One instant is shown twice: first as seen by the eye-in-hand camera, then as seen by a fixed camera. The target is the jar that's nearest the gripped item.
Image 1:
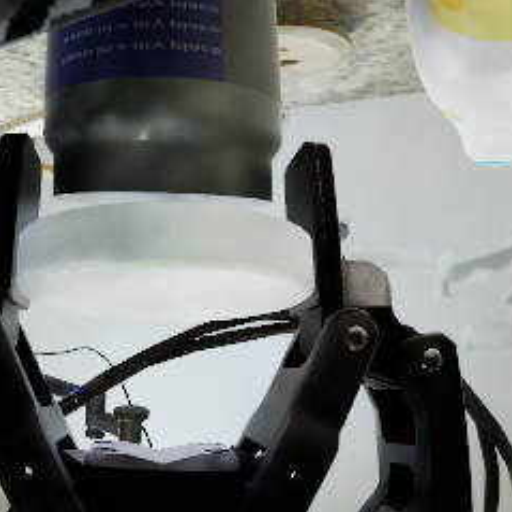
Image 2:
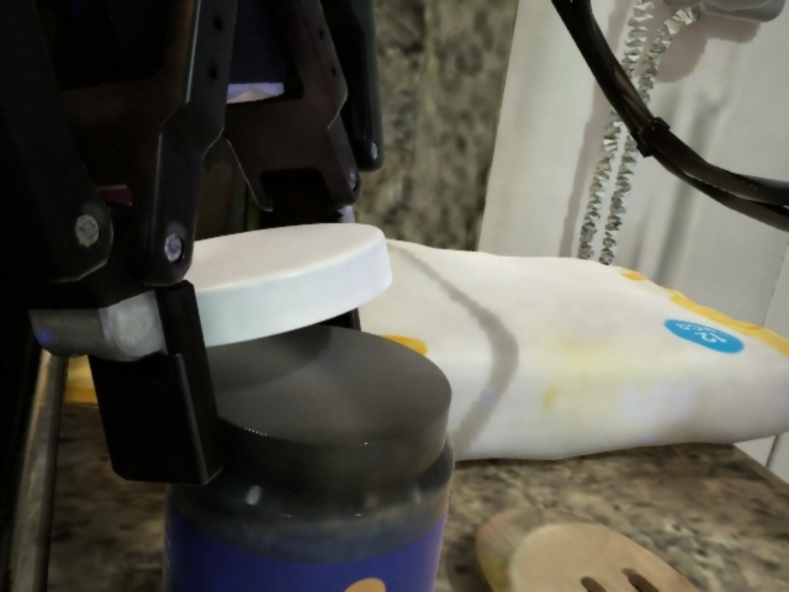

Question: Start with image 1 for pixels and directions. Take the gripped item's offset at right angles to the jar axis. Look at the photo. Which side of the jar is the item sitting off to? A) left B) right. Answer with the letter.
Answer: B
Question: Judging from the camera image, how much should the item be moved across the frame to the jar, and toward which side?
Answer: 0.9 mm toward the left
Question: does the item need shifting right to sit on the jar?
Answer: no
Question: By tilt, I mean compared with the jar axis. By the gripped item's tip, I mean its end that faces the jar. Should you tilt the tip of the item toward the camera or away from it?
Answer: toward
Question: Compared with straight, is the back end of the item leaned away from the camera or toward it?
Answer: Toward the camera
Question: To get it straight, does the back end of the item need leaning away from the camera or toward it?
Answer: Away from the camera
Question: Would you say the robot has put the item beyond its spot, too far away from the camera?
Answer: No
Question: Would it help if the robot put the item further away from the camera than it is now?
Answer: Yes
